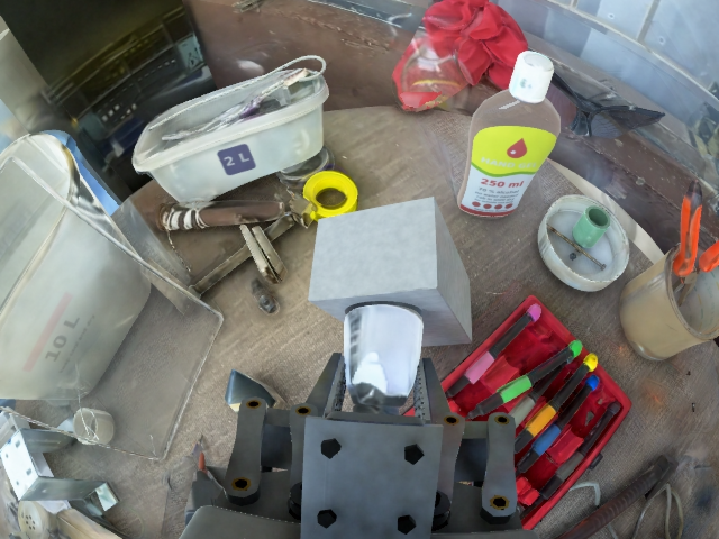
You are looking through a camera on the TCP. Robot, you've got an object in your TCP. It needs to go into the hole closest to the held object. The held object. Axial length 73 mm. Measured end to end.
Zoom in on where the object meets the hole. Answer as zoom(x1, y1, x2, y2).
zoom(290, 270, 490, 470)
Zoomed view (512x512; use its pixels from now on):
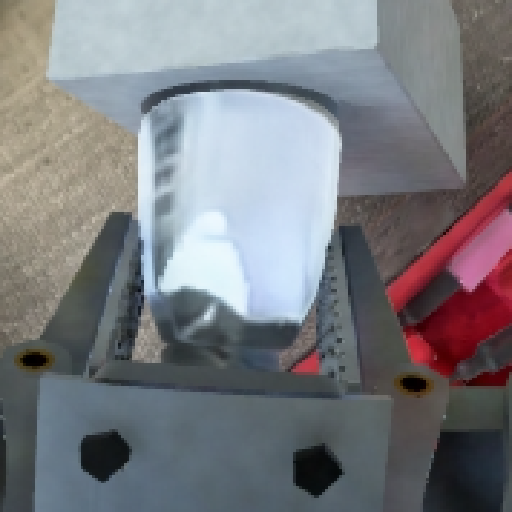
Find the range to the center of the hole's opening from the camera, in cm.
21.0 cm
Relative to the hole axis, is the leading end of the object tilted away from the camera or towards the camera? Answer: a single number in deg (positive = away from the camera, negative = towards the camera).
1
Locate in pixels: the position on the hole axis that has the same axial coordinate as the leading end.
(238, 124)
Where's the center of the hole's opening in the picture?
(239, 111)
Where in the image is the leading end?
(240, 118)
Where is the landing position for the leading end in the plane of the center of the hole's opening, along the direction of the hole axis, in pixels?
(240, 105)
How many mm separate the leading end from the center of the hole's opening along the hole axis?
3 mm
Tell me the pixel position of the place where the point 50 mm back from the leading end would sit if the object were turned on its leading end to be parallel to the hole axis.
(228, 349)
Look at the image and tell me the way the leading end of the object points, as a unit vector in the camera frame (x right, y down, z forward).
[0.06, -0.90, 0.43]
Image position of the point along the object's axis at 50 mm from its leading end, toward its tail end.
(229, 349)
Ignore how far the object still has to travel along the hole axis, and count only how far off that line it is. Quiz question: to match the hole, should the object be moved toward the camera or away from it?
Away from it
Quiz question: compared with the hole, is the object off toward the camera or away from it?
Toward it
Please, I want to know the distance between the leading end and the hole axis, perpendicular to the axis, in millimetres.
4 mm
